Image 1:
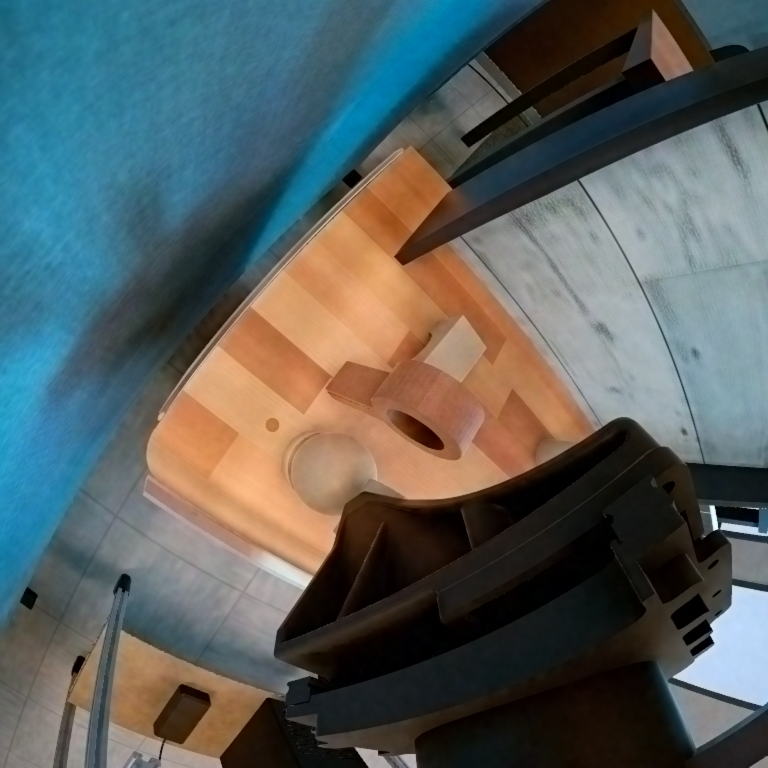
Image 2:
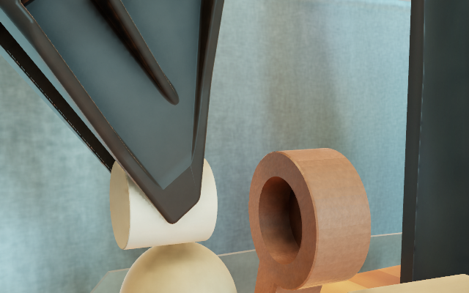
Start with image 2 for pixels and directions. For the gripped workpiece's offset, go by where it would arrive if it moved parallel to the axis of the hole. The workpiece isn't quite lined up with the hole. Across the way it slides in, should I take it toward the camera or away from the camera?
away

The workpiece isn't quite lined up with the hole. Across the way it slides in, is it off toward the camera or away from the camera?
toward

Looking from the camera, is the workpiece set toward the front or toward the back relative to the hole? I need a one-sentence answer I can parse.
It is set toward the front.

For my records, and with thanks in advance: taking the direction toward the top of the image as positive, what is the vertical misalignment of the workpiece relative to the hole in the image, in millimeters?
+10.8 mm
